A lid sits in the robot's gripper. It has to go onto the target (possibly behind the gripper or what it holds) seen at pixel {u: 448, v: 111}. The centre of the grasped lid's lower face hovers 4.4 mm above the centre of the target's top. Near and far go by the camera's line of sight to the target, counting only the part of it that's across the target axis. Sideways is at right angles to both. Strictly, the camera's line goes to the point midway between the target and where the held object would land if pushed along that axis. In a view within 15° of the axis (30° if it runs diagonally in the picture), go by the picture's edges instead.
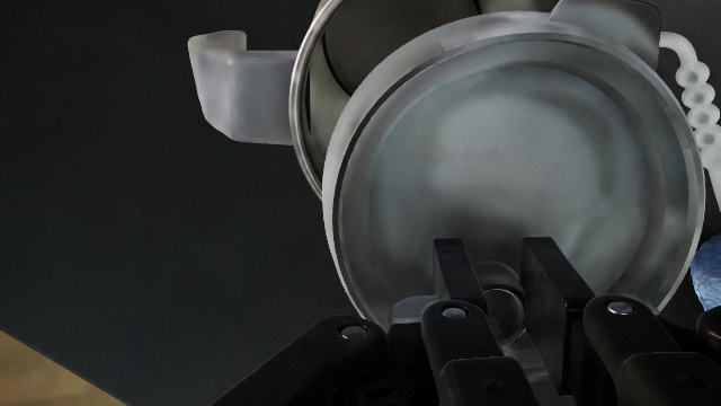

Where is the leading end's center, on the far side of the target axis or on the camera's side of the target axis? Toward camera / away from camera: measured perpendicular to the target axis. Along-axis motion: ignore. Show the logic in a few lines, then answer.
Leading end at [500, 195], target at [448, 111]
Gap along the axis ≈ 4.4 mm
Pushed straight on, it lands at [497, 190]
Its miss has a component of 92.3 px away from the camera
Scale that way ≈ 3.63 px/mm
Offset = 92.3 / 3.63 = 25.4 mm
Answer: far side
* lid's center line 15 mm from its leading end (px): [513, 213]
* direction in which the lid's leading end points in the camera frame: [-0.01, -0.31, 0.95]
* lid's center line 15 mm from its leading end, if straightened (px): [512, 213]
